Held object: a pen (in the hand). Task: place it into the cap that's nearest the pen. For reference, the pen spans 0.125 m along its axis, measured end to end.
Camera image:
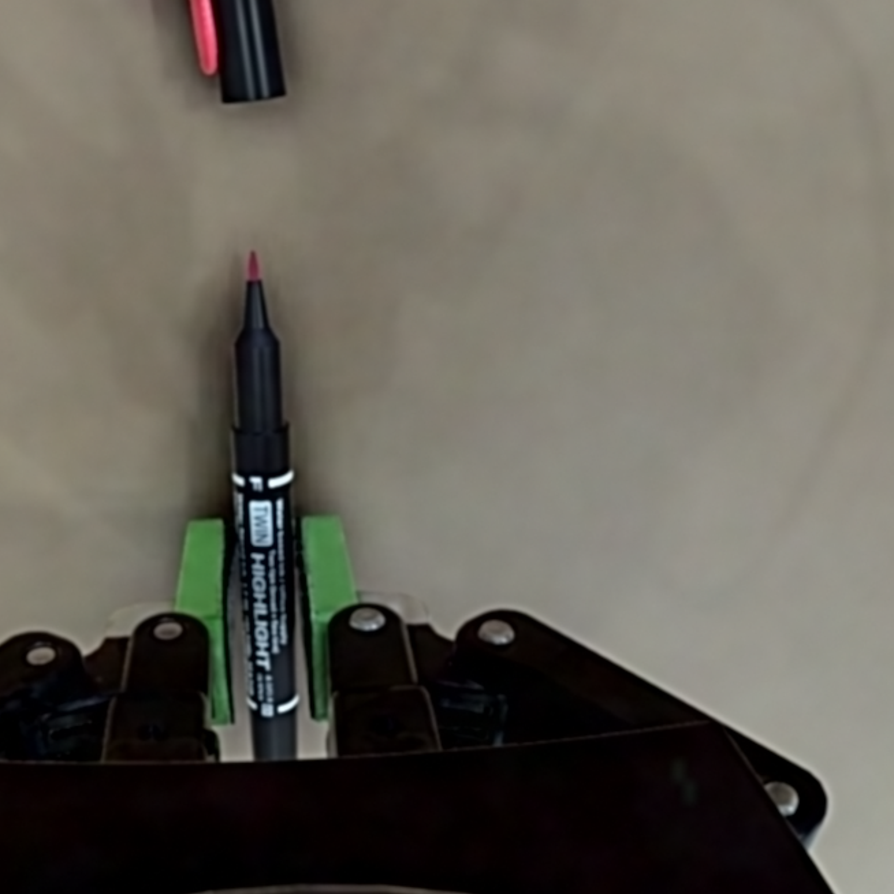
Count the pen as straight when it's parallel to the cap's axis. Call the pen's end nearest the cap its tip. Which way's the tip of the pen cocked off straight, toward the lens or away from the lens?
Away
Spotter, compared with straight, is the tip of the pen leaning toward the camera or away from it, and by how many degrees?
Away from the camera, 7°
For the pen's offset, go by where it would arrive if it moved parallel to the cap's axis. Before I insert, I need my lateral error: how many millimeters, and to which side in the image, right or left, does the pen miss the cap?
4 mm, left
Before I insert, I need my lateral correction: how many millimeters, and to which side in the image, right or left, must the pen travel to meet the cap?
4 mm, right
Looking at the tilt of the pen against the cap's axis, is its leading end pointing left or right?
Right
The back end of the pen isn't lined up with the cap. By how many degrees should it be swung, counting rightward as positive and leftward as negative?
+5°
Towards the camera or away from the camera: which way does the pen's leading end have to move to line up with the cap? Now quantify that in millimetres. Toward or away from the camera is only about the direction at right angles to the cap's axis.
Hard to tell from this view: probably between 10 mm towards and 5 mm away. A closer look or another angle would help.
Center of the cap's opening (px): x=254, y=99
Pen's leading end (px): x=252, y=250
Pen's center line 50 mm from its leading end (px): x=264, y=518
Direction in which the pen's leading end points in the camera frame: [-0.04, -0.92, -0.38]
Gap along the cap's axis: 26 mm
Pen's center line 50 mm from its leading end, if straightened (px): x=287, y=500
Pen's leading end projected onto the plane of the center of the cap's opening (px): x=231, y=101
